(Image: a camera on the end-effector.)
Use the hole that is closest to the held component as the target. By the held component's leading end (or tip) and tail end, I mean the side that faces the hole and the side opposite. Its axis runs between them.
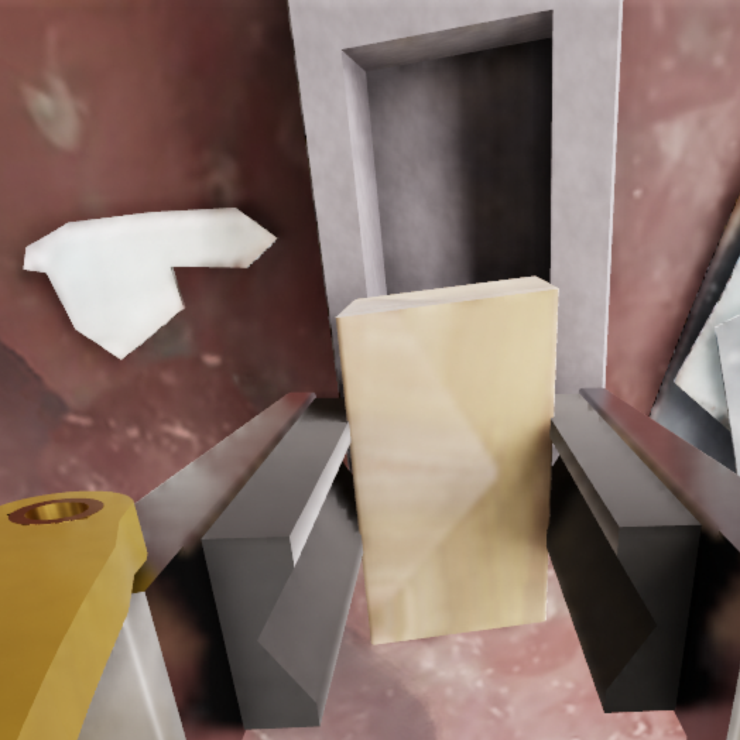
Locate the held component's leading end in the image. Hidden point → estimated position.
[450, 441]
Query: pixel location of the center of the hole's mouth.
[455, 235]
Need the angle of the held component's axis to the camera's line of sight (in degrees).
14°
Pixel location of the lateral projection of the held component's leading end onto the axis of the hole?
[453, 235]
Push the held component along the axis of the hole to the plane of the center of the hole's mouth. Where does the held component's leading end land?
[452, 437]
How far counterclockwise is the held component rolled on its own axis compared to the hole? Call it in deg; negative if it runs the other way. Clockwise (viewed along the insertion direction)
-1
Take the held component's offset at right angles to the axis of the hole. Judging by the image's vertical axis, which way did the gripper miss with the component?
Down
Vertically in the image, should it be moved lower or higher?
Higher
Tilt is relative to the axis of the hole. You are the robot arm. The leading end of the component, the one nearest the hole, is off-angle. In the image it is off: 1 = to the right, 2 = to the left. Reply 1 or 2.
2
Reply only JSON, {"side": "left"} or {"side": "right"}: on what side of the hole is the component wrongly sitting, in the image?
{"side": "left"}
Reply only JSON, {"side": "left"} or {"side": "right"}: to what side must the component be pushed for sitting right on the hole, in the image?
{"side": "right"}
